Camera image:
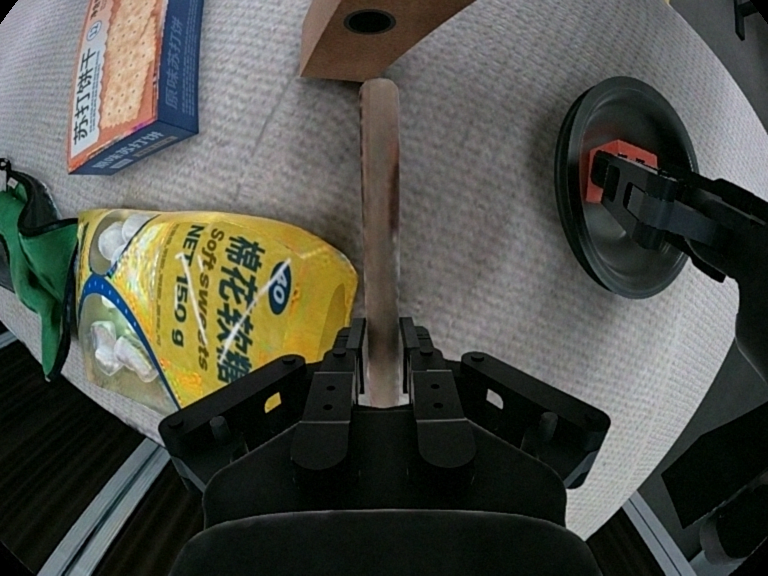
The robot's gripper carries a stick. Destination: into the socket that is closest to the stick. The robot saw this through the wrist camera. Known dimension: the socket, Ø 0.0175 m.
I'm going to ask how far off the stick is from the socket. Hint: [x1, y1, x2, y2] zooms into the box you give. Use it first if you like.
[200, 0, 530, 330]
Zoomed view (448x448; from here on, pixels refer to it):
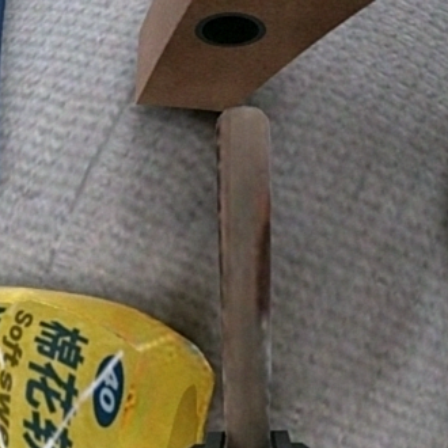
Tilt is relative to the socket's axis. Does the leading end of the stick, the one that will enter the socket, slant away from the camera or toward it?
toward
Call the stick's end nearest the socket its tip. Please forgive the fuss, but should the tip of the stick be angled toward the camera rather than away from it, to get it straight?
No
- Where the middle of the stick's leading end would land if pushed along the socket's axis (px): (241, 43)
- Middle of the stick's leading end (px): (242, 111)
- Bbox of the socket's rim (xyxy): [201, 16, 259, 44]
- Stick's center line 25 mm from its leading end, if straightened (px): (243, 185)
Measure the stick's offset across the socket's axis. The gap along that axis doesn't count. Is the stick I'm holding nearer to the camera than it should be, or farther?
It's farther than it should be.
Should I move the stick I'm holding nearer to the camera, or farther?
I should move it nearer.
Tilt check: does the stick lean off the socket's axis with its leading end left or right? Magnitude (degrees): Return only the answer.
0°
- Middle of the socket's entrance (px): (230, 30)
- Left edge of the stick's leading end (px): (220, 111)
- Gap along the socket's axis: 26 mm
